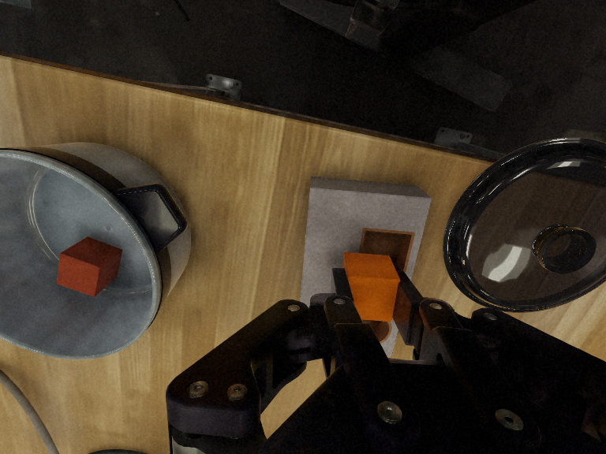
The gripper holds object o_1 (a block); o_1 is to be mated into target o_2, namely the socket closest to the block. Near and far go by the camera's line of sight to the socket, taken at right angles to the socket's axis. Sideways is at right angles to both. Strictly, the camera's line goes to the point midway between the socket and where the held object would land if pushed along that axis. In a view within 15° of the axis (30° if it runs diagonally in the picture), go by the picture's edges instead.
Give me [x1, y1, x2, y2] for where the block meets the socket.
[290, 160, 450, 320]
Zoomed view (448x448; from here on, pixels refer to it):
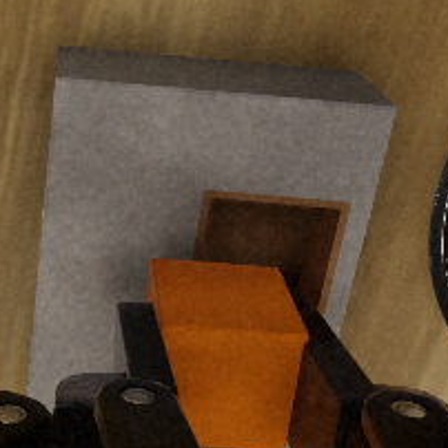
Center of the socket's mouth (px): (264, 261)
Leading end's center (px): (206, 317)
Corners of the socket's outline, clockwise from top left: (211, 197), (341, 209), (314, 321), (191, 310)
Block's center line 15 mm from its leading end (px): (216, 357)
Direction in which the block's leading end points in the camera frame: [0.05, -0.38, 0.92]
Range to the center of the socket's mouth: 19.2 cm
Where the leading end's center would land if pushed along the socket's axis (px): (199, 293)
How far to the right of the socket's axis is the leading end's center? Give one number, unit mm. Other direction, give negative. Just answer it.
-15
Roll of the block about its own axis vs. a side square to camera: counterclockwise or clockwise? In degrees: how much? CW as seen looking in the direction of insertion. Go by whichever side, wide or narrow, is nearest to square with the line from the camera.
20.3° clockwise
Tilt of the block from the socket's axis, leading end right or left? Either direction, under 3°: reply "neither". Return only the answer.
neither
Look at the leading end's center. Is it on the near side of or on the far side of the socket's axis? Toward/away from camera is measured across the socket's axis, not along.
Far side
